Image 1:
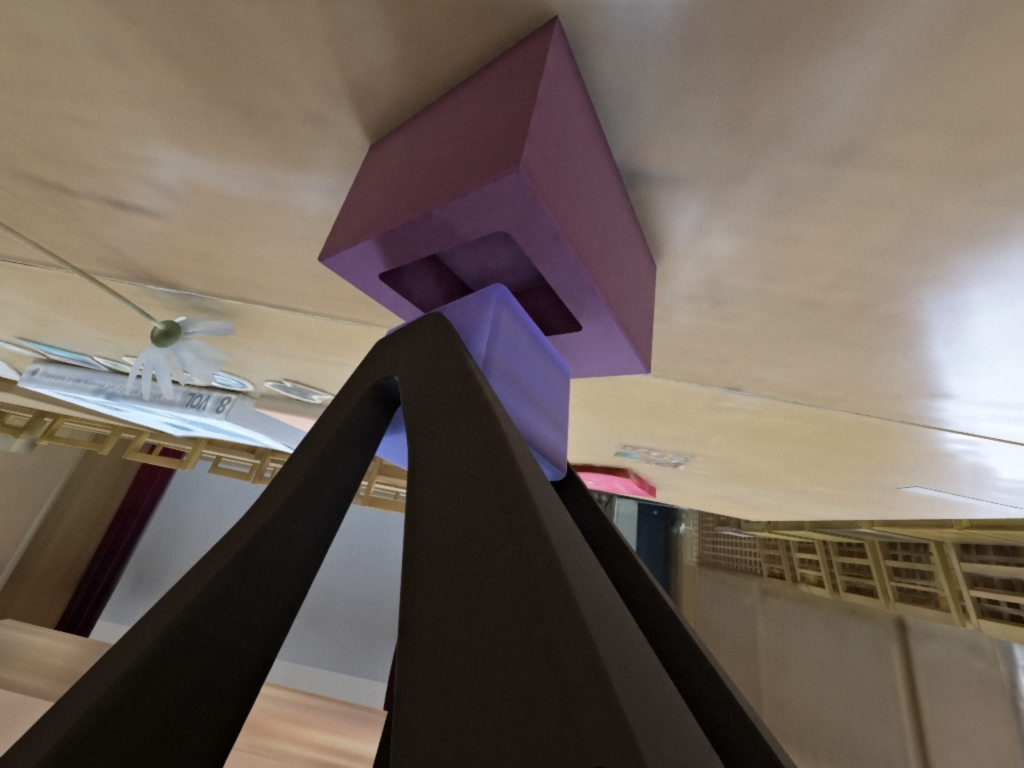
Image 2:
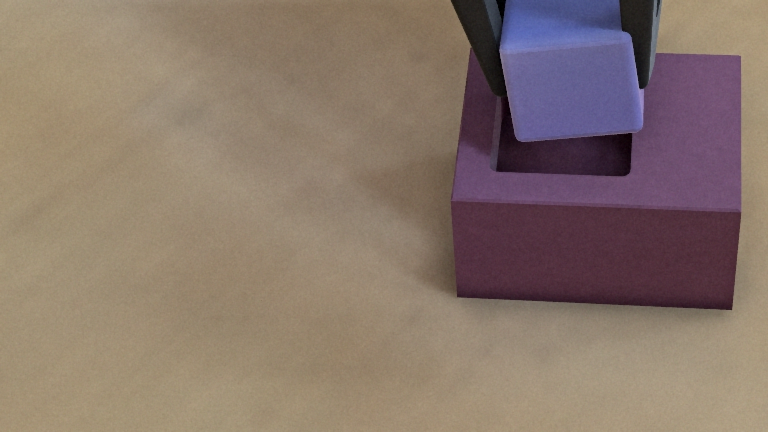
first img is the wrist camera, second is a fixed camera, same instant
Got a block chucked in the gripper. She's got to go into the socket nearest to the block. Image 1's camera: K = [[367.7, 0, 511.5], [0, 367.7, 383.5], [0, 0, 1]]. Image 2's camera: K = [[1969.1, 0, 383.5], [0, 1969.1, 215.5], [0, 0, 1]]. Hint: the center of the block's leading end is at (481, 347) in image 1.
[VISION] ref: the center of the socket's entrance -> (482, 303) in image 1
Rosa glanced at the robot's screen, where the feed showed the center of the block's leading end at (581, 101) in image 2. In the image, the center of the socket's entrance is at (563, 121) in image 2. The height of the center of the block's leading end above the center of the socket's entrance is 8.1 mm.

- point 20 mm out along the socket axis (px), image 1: (461, 390)
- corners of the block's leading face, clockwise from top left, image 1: (385, 327), (502, 276), (573, 367), (468, 394)
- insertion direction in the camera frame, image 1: [0.19, -0.92, 0.35]
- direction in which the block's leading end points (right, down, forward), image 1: [0.12, -0.83, 0.54]
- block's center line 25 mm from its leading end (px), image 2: (567, 8)
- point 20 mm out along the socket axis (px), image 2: (563, 58)
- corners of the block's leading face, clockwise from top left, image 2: (524, 69), (645, 58), (643, 134), (515, 145)
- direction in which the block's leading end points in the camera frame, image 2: [0.19, 0.78, 0.59]
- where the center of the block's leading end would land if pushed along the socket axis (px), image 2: (581, 126)
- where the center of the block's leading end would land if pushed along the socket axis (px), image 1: (489, 315)

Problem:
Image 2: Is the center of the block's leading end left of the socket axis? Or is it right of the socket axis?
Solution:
right

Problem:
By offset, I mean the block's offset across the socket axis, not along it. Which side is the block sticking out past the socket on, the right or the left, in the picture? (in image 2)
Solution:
right

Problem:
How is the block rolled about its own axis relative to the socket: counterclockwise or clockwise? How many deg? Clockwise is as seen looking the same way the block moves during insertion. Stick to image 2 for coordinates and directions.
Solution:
counterclockwise, 1 degree

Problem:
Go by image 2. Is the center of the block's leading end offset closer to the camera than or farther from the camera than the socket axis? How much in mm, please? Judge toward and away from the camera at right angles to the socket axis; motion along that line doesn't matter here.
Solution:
closer, 1.7 mm

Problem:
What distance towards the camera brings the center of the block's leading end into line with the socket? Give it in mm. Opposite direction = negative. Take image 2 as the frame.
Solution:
-1.7

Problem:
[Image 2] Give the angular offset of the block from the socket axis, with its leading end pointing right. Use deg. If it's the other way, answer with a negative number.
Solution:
8

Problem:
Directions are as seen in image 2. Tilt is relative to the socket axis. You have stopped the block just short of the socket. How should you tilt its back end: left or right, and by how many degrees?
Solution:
Right, 8°

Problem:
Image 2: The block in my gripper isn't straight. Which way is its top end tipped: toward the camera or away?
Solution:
Away from the camera.

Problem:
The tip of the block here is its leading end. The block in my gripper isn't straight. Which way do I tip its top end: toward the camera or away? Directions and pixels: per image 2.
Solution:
Toward the camera.

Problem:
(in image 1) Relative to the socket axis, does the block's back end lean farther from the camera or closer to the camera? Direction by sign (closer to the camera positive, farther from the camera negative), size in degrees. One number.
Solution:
13

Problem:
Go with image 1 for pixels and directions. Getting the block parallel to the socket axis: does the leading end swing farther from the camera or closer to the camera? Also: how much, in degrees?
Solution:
closer, 13 degrees
